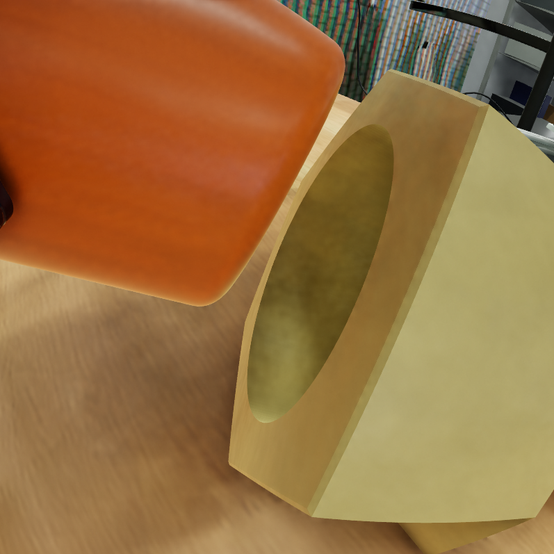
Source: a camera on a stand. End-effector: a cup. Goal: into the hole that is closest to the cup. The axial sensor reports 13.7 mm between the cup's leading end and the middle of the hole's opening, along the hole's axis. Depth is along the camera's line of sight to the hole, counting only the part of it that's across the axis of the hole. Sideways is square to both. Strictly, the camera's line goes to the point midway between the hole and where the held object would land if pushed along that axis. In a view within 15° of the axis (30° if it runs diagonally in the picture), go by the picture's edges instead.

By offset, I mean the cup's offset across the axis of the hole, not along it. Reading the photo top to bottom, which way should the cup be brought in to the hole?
Toward the bottom

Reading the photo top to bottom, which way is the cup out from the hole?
Toward the top

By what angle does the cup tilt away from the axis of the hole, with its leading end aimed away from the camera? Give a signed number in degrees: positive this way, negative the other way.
2.1

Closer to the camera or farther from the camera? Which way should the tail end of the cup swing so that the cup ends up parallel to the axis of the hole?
farther

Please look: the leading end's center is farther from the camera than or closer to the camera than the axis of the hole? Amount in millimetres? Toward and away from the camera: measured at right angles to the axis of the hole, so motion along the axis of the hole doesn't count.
5.3 mm closer

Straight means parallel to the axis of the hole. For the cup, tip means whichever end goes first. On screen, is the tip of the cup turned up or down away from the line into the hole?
down

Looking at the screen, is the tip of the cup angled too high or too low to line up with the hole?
Too low

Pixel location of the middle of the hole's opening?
x=301, y=265

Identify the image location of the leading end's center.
x=273, y=177

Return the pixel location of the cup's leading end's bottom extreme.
x=215, y=300

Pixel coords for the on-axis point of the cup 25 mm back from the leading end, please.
x=158, y=126

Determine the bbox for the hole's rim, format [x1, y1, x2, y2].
[247, 124, 393, 422]

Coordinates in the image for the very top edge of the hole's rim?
x=364, y=126

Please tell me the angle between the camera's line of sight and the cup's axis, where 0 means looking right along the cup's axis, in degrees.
83.5

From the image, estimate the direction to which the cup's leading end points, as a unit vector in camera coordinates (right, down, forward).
[0.84, 0.34, 0.43]

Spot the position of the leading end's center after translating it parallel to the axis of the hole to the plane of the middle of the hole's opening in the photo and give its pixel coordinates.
x=334, y=205

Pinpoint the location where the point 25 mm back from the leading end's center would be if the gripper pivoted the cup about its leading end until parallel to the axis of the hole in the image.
x=156, y=134
